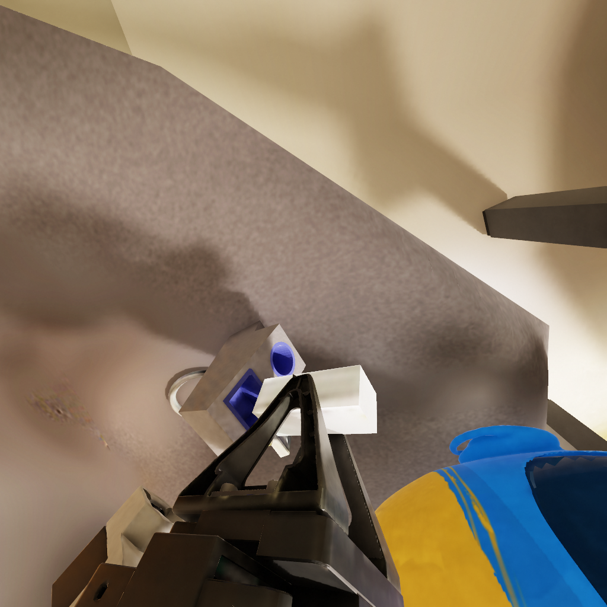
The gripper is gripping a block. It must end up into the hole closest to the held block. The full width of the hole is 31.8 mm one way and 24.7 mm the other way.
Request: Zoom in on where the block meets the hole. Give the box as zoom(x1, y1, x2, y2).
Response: zoom(190, 330, 390, 530)
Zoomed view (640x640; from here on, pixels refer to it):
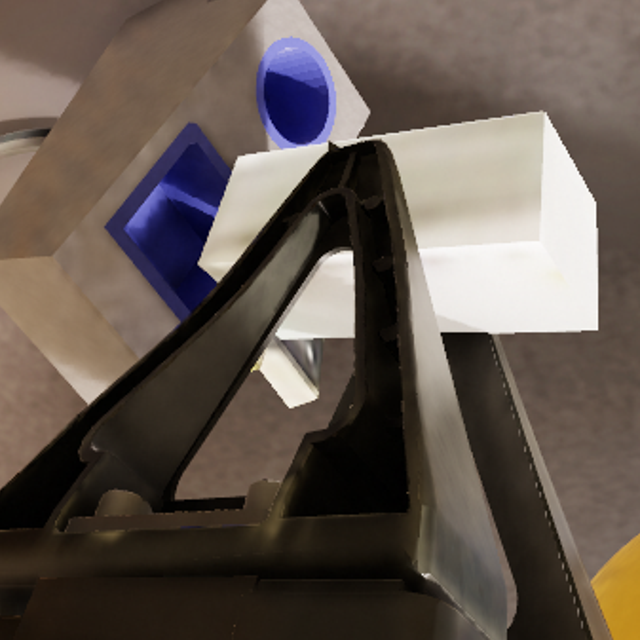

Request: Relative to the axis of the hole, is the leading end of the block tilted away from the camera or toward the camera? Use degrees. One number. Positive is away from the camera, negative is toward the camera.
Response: -9

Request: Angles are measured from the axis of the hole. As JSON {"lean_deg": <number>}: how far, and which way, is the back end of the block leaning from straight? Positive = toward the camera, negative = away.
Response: {"lean_deg": -9}

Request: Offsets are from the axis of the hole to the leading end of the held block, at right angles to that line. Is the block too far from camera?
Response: Yes

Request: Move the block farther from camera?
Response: No

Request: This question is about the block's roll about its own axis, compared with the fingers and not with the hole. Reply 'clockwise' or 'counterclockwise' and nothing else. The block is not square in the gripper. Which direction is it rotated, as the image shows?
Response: counterclockwise

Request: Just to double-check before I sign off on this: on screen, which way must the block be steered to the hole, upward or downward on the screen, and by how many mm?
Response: Upward, 2.6 mm

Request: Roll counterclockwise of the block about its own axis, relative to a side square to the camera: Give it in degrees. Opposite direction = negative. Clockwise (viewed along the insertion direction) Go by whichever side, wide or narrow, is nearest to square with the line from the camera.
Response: -30

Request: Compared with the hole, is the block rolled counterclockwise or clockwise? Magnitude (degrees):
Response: Counterclockwise, 13°

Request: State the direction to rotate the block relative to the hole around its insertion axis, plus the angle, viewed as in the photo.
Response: clockwise, 13°
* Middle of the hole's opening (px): (203,235)
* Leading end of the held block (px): (260,244)
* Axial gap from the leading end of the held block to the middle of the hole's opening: 12.3 mm
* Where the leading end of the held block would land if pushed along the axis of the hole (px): (219,247)
